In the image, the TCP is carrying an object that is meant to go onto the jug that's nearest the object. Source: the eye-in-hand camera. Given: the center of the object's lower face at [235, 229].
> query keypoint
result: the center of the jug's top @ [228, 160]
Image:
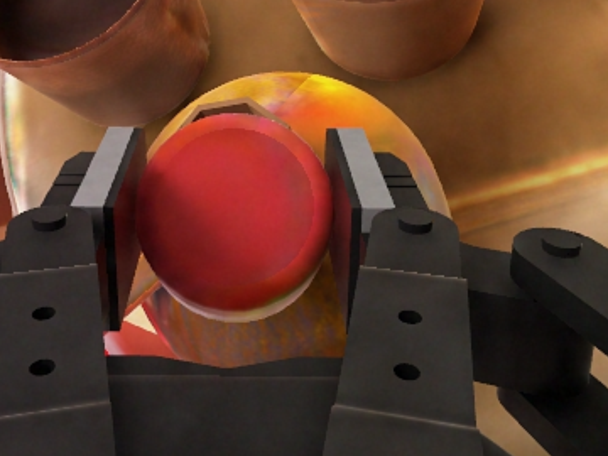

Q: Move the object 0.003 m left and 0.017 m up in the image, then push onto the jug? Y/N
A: No. Tilt the object's tail end 12.5 deg left, pivoting on its bottom. Then make that move, and slide it straight on.

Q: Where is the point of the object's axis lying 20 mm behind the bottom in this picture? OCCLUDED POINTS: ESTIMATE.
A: [234, 206]

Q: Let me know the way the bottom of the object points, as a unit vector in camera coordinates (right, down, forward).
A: [0.02, 0.39, 0.92]

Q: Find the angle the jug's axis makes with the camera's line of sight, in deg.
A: 21.7 deg

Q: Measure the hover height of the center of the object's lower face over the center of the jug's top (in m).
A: 0.007 m

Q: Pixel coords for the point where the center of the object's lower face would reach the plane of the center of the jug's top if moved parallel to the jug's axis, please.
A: [243, 236]

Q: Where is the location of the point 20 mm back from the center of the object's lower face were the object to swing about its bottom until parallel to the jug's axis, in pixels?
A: [210, 205]
